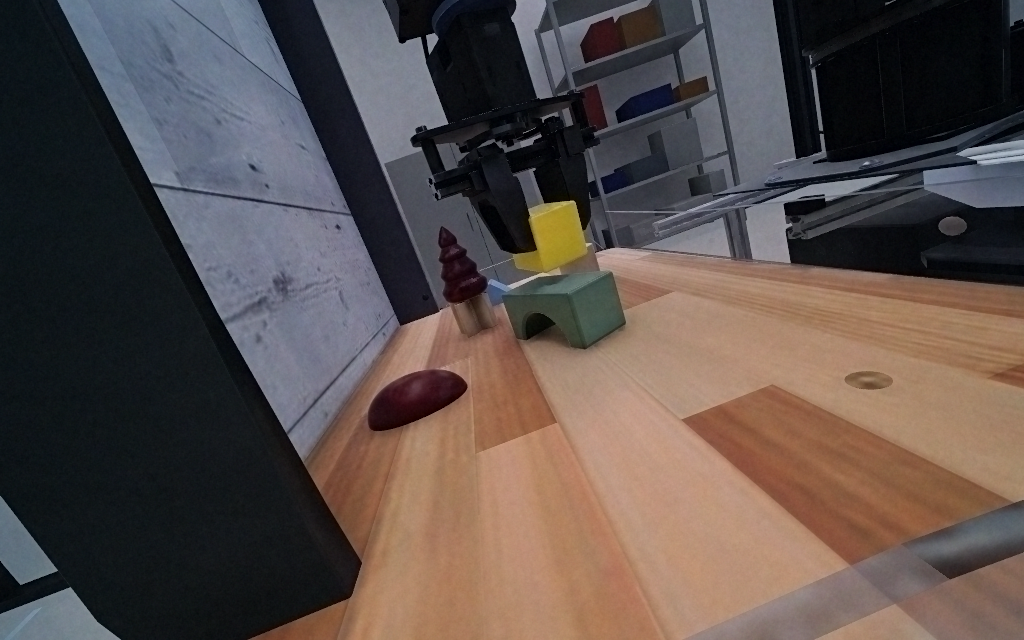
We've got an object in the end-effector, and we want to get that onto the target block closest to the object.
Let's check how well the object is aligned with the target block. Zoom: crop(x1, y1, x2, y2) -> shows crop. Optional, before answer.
crop(440, 160, 640, 360)
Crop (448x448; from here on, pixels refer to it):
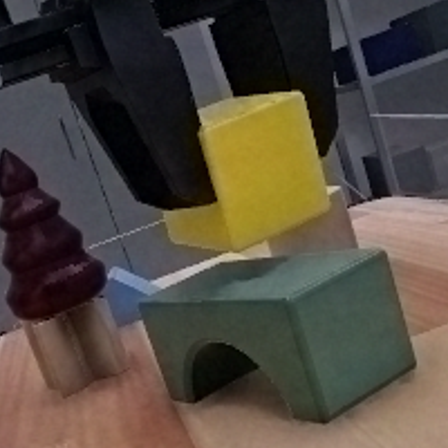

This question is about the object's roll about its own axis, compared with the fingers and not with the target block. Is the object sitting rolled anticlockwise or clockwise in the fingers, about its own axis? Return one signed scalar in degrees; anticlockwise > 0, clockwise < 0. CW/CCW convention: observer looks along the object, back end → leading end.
-2

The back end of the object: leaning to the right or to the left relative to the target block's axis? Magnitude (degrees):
right, 3°

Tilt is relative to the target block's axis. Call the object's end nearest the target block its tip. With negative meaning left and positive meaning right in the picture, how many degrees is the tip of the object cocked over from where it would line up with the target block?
-3°

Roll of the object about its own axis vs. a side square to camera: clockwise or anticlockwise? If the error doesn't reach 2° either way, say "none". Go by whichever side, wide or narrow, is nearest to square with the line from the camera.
anticlockwise

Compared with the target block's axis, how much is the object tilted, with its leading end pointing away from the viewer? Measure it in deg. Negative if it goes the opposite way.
7

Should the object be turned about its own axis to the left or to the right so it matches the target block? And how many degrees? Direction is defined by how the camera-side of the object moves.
right, 5°

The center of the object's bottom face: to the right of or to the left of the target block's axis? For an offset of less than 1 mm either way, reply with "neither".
right

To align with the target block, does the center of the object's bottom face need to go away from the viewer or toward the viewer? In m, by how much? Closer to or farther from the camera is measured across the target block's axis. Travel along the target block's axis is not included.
Unclear from this view: probably between 0.022 m toward and 0.009 m toward. I'd look again from closer, or from another side.
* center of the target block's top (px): (248, 275)
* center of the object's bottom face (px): (249, 228)
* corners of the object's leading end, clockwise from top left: (170, 245), (261, 204), (333, 209), (235, 256)
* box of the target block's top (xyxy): [133, 244, 387, 301]
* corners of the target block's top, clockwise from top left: (133, 301), (221, 260), (387, 244), (285, 296)
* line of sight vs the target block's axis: 79°
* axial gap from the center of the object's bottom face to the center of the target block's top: 0.009 m
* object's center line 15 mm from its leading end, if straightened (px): (230, 168)
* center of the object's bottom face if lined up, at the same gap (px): (236, 240)
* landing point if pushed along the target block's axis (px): (260, 261)
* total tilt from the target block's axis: 8°
